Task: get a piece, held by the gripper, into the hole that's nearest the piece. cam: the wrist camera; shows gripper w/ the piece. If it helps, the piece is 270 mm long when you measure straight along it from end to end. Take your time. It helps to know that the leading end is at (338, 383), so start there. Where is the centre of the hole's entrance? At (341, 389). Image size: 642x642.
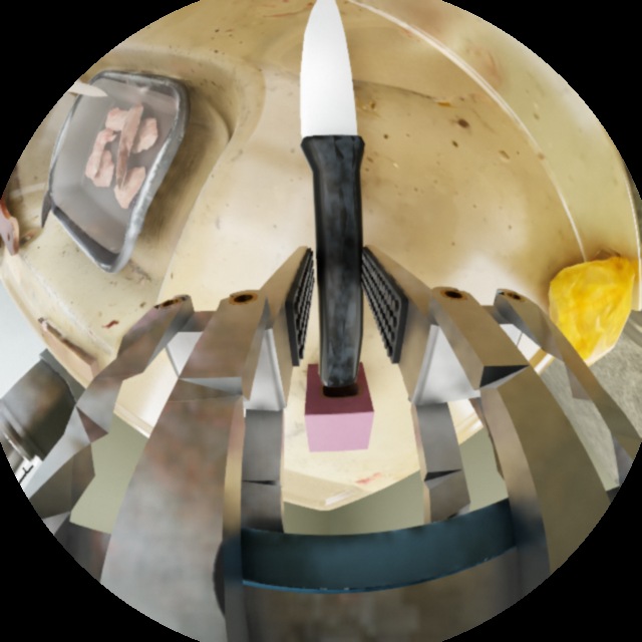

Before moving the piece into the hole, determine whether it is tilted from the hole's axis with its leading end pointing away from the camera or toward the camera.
Away
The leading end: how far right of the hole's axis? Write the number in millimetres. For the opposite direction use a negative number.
-2.2
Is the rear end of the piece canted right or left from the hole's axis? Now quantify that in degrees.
0°
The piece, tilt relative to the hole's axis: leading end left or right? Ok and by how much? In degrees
0°
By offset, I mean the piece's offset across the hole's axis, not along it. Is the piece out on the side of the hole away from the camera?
No
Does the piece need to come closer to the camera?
No.
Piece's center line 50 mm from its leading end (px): (338, 317)
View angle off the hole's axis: 47°
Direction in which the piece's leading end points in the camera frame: [0.04, 0.88, 0.47]
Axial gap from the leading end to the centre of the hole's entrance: 10.3 mm
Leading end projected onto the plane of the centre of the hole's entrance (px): (338, 393)
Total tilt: 2°
